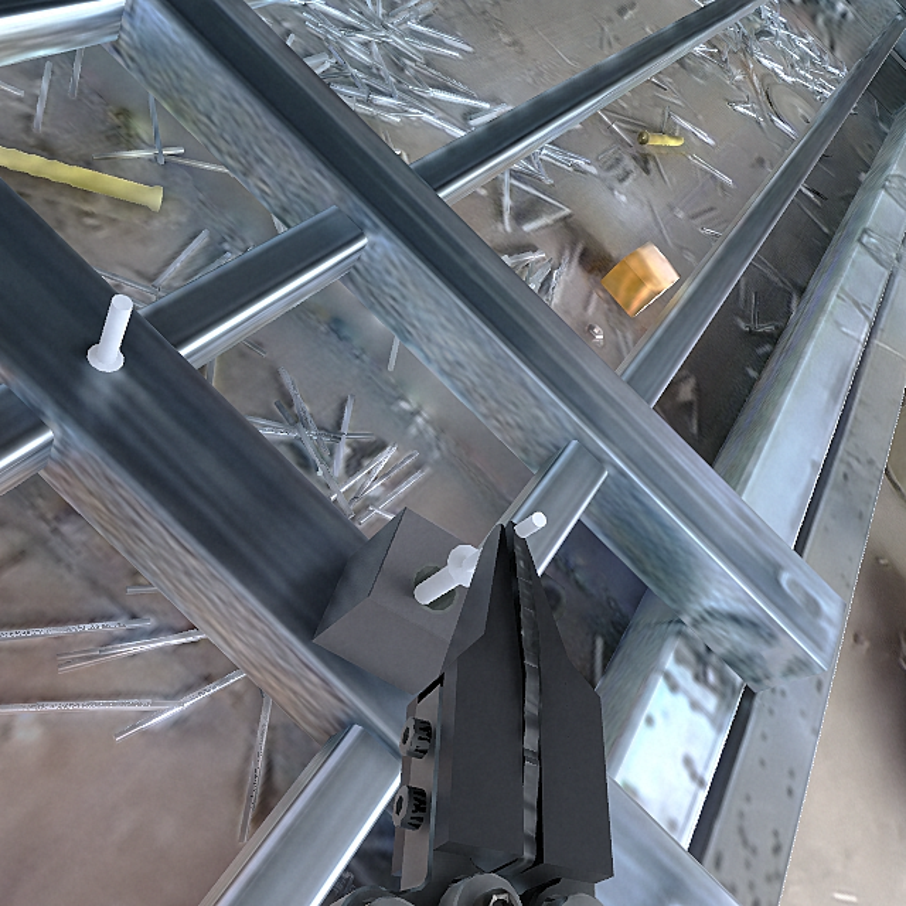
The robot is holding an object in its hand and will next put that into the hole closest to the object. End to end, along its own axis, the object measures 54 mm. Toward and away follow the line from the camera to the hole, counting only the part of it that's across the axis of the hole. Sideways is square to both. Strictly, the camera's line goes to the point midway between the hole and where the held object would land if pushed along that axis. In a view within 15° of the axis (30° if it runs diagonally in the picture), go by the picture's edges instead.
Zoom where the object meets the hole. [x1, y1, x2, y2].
[340, 510, 500, 670]
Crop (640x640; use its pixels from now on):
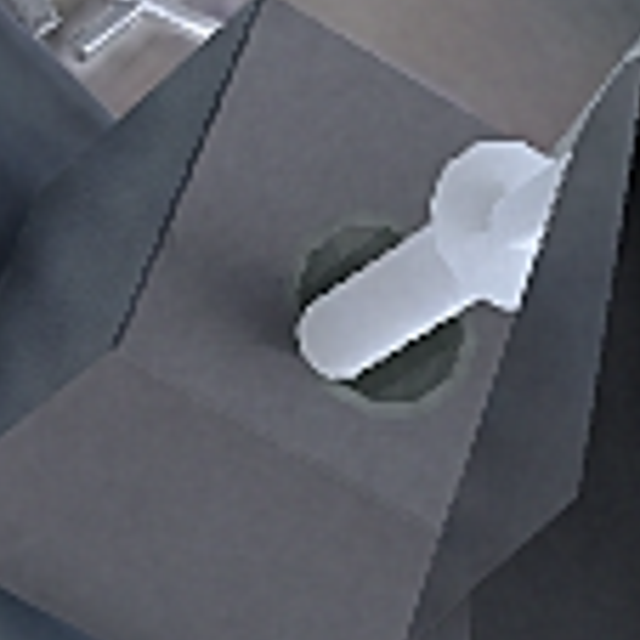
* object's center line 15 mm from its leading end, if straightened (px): x=465, y=245
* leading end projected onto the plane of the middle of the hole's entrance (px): x=324, y=345

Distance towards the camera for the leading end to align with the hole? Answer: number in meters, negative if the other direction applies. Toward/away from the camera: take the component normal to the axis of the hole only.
-0.005

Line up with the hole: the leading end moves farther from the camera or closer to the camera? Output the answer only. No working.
farther
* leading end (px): x=336, y=336
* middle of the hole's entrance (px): x=381, y=313
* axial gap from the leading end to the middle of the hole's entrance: 0.002 m
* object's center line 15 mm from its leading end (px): x=440, y=269

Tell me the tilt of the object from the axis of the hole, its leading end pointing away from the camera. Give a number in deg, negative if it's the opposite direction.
9
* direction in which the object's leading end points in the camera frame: [-0.40, 0.39, 0.83]
